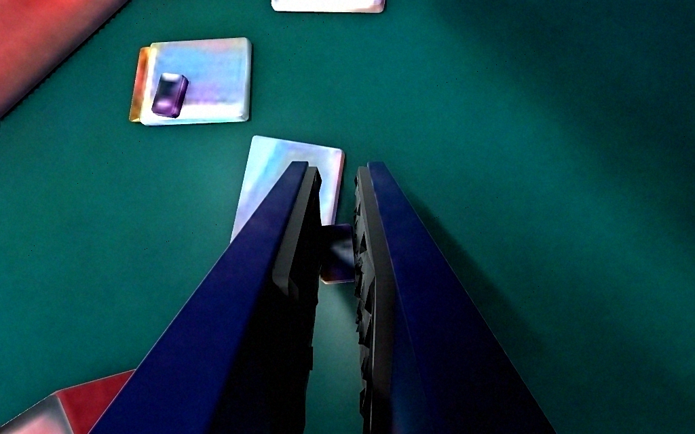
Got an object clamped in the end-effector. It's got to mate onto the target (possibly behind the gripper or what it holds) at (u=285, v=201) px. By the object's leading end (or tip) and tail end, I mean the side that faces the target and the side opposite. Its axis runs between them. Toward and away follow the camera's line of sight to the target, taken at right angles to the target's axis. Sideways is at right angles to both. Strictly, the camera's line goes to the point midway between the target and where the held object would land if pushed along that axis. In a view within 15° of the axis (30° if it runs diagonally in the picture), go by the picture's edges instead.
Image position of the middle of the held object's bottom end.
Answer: (337, 254)
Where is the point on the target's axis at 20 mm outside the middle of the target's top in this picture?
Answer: (259, 184)
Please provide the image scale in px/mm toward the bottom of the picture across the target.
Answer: 3.5
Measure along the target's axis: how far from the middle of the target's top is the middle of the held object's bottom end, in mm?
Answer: 15.0 mm
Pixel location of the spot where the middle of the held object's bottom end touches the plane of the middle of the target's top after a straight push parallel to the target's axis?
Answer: (347, 258)
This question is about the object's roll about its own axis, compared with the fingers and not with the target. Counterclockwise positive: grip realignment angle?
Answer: -5.6°
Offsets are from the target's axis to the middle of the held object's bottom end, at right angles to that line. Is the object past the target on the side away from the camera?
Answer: No
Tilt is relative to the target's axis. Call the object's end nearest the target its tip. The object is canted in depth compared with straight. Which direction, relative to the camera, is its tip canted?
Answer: Away from the camera
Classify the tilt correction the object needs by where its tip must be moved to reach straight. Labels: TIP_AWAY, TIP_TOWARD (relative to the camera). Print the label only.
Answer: TIP_TOWARD
